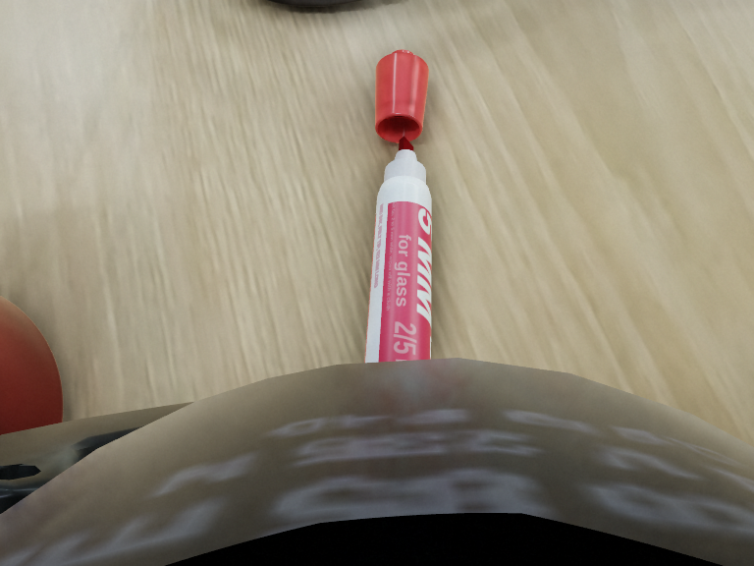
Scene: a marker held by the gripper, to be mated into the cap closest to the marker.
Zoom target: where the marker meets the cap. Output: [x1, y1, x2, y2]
[330, 80, 490, 240]
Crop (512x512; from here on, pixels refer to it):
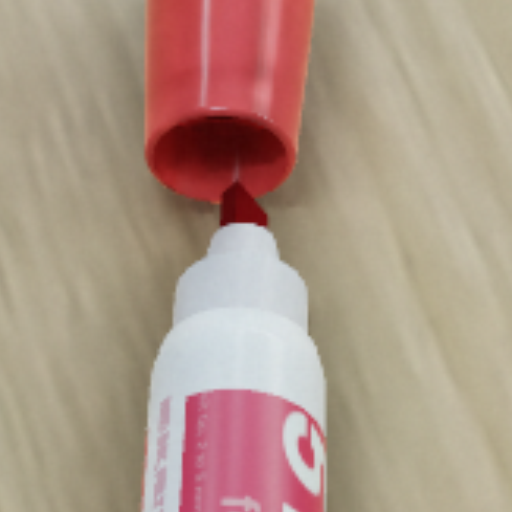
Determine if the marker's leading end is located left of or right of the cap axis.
right
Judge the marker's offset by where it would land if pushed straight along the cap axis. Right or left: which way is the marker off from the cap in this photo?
It's off to the right.
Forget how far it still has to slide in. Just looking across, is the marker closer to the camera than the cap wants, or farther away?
farther away
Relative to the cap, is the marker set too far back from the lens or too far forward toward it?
Too far back from the lens, 2.8 mm.
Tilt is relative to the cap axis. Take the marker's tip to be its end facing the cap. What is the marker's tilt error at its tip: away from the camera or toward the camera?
The tip is off by 6° away from the camera.
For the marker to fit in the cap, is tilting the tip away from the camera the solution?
No
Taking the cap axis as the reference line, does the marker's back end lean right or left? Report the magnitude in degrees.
right, 1°
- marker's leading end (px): [239, 192]
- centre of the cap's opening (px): [219, 158]
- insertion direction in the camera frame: [0.06, -0.91, 0.42]
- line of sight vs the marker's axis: 47°
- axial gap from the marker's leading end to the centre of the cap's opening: 1.8 mm
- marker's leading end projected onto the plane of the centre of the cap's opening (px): [239, 177]
